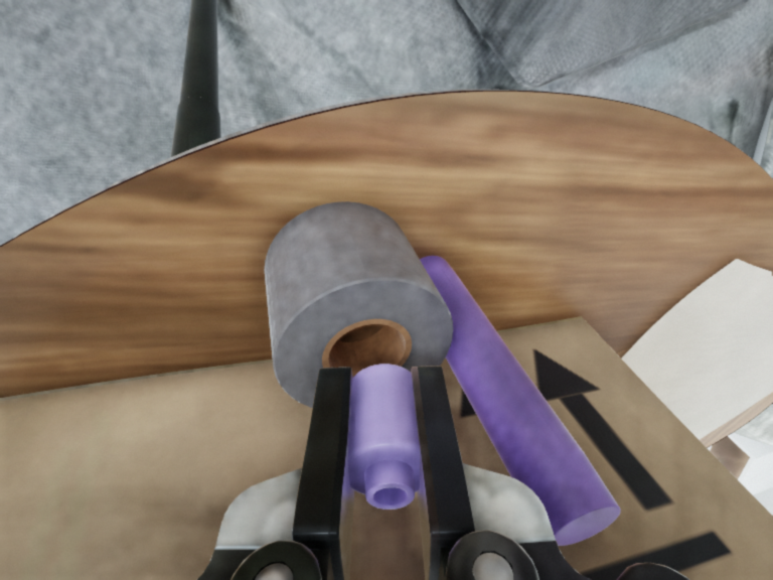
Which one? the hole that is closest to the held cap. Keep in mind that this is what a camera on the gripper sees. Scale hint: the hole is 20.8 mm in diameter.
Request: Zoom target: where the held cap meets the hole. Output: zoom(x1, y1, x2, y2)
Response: zoom(230, 210, 600, 580)
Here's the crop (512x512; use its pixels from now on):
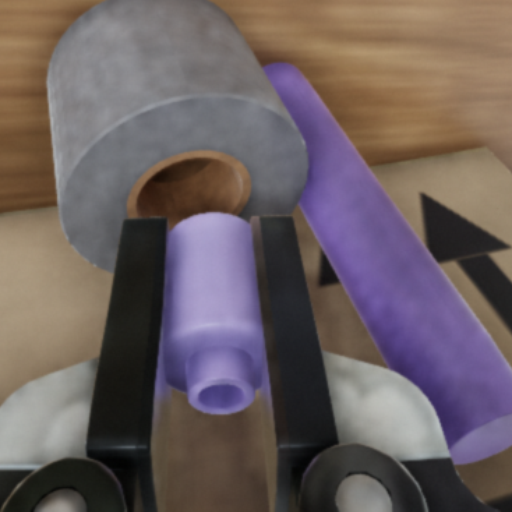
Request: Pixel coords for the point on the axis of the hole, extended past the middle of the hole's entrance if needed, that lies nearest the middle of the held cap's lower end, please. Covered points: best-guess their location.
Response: (212, 266)
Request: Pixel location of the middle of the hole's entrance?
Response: (190, 198)
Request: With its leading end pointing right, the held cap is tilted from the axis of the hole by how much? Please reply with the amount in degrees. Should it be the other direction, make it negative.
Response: 13
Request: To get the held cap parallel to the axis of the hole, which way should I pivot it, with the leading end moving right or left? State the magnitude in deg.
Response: 13° left
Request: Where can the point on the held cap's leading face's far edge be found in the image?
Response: (222, 275)
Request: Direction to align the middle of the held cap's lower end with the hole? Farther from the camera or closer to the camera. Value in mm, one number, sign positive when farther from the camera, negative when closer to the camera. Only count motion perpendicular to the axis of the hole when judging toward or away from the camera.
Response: 5.6
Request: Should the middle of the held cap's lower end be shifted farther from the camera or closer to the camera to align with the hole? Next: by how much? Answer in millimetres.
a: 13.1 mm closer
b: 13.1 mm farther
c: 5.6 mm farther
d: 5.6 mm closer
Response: c
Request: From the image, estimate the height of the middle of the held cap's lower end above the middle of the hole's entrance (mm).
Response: 16.2
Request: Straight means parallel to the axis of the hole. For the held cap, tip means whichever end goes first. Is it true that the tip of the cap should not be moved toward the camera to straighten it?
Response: No
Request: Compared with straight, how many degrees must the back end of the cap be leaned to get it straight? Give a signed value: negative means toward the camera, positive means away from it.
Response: +5°
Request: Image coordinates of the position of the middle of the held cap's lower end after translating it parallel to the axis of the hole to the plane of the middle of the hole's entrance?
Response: (190, 177)
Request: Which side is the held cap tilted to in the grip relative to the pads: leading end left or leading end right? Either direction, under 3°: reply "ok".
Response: ok
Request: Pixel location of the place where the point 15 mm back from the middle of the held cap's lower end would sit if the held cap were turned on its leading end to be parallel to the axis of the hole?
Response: (240, 324)
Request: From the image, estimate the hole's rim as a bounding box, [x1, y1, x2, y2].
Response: [136, 157, 242, 236]
